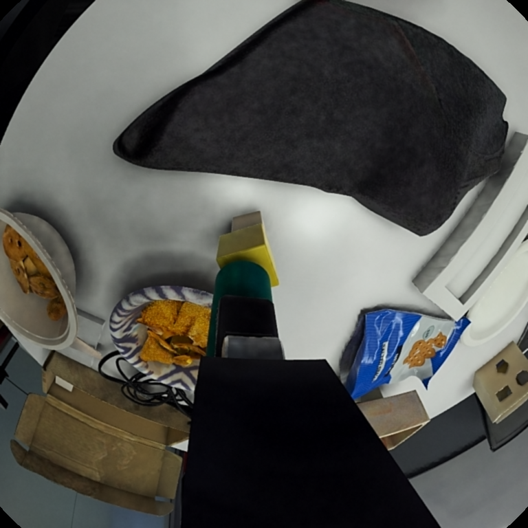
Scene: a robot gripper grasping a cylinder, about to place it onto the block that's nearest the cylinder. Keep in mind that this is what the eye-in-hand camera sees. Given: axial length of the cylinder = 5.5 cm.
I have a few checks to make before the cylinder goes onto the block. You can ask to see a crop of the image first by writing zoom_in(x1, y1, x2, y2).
zoom_in(170, 210, 310, 350)
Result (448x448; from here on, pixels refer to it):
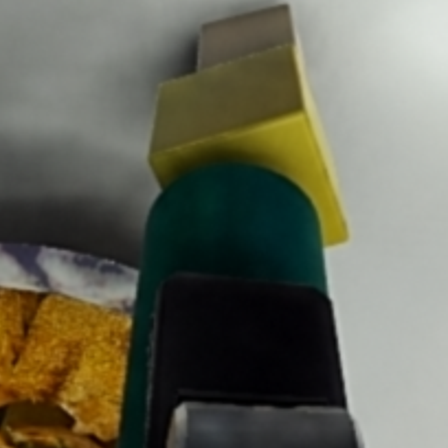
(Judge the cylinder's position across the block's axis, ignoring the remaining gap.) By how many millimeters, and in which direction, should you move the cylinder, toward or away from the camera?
1 mm toward the camera
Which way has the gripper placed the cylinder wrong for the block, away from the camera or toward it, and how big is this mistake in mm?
Away from the camera, 1 mm.
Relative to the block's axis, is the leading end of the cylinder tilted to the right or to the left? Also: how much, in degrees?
left, 1°
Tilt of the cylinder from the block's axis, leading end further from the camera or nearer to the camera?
nearer
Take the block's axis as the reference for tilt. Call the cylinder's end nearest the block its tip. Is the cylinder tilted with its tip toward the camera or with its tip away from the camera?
It's tilted 4° with its tip toward the camera.
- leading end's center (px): (233, 232)
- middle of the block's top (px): (251, 203)
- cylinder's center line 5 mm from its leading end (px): (233, 251)
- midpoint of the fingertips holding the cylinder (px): (219, 384)
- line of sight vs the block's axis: 34°
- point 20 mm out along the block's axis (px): (253, 273)
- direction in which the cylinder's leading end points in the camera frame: [-0.08, -0.59, 0.81]
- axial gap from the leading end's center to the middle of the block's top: 7 mm
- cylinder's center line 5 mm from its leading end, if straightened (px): (233, 250)
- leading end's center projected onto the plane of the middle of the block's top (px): (233, 209)
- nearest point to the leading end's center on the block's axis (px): (252, 225)
